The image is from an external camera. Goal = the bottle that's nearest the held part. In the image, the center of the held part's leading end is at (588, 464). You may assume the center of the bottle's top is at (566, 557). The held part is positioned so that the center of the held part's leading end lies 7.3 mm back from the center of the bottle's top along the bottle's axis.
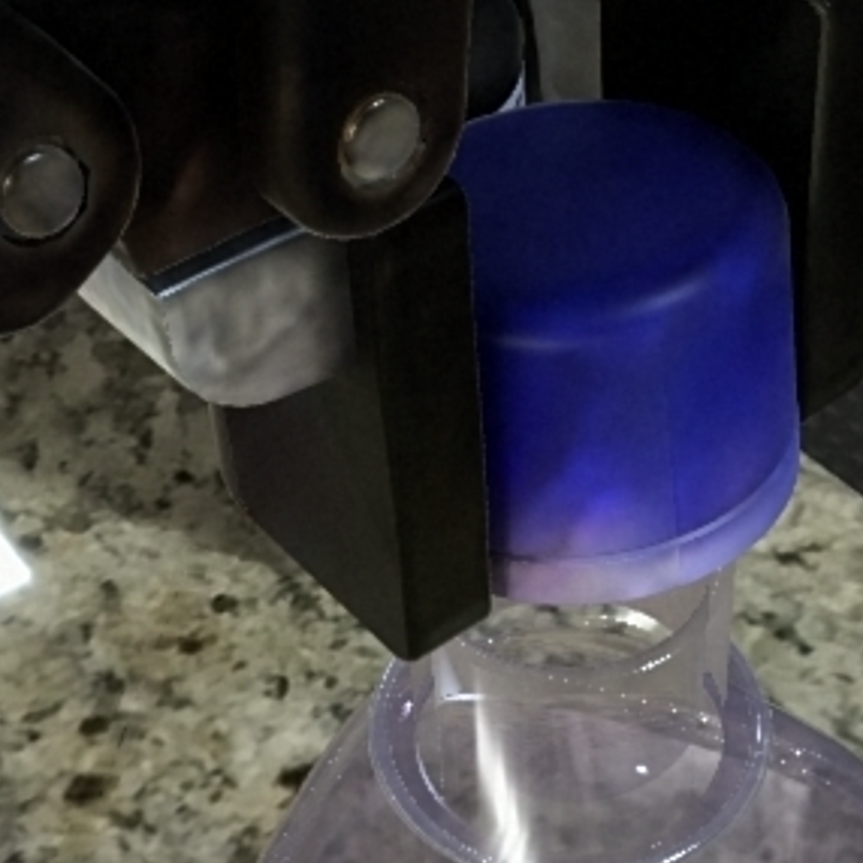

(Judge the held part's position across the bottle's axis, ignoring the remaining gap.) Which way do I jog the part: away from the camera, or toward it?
toward
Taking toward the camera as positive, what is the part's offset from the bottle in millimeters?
-2.5 mm
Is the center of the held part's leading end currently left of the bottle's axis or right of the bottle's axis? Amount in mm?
1.7 mm right
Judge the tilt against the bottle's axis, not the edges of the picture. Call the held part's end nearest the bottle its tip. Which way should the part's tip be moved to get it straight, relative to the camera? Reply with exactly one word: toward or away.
away
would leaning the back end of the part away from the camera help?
no
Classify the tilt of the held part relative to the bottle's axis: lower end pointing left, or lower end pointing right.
Right
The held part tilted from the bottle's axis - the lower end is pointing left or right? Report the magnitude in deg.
5 degrees right
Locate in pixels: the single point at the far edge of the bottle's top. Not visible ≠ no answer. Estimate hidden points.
(566, 442)
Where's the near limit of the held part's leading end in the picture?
(589, 608)
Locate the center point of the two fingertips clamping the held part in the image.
(568, 452)
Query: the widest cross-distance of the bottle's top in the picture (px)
335
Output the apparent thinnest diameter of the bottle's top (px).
242
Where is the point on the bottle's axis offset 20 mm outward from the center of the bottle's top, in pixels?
(563, 355)
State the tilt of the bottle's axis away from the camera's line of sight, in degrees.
44
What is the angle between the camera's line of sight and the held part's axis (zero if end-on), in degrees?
51
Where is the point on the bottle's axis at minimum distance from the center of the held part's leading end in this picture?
(565, 488)
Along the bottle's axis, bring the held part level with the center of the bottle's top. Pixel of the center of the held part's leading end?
(588, 533)
